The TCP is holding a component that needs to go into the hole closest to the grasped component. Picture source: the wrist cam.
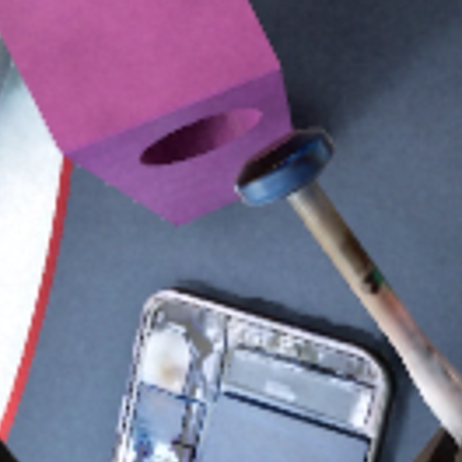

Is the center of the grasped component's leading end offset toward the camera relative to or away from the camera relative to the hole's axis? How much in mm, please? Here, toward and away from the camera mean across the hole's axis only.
Hard to tell from this view: probably between 7.0 mm toward and 3.0 mm away. I'd look again from closer, or from another side.
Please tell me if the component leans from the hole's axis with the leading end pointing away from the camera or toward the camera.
toward
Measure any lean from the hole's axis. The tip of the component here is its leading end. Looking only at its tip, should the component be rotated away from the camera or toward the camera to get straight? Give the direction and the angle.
Away from the camera, 19°
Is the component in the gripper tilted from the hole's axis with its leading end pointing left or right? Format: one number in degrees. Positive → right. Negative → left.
-9
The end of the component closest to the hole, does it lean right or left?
It leans left.
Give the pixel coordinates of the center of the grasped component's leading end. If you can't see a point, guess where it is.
(271, 146)
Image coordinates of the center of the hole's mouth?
(202, 138)
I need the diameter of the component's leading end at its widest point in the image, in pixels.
96 px
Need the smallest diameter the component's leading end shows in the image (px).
11 px
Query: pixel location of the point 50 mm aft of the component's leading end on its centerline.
(415, 352)
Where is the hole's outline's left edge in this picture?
(140, 163)
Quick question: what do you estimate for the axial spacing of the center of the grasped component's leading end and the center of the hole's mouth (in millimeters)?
7.4 mm
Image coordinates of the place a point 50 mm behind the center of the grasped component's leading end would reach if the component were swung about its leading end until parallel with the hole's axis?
(396, 393)
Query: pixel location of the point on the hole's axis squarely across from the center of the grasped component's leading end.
(220, 174)
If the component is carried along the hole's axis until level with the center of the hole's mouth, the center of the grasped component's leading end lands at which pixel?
(253, 110)
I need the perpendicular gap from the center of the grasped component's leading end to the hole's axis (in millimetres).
10.7 mm
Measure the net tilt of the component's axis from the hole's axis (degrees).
21°
